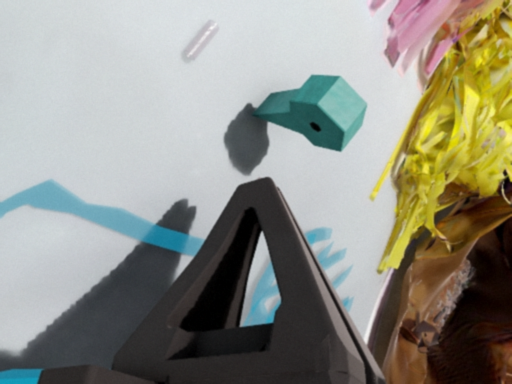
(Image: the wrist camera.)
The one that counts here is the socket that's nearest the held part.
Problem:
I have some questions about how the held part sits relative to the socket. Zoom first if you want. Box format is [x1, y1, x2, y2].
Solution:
[230, 100, 340, 210]
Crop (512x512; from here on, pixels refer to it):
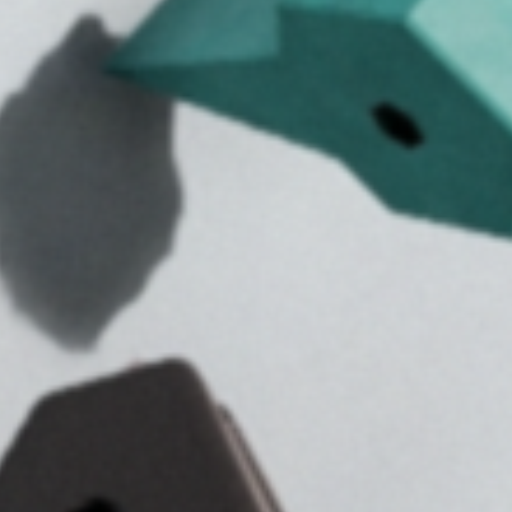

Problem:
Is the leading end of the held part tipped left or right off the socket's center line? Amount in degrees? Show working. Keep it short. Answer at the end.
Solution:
Leading end at (153, 377)
10 mm back along its center line: (67, 457)
If it were straight, that would be at (80, 465)
The difference has a component of 15.4 px left
At about 11.87 px/mm, that's 15.4 / 11.87 = 1.3 mm
Its back end leans asin(1.3 / 10) = 7° that way, so its leading end points right
So: right, 7°

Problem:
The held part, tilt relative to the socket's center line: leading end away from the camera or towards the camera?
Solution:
towards
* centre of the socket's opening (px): (397, 125)
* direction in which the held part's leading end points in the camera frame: [0.73, -0.68, 0.06]
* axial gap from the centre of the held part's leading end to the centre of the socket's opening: 33.0 mm
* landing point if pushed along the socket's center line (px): (377, 107)
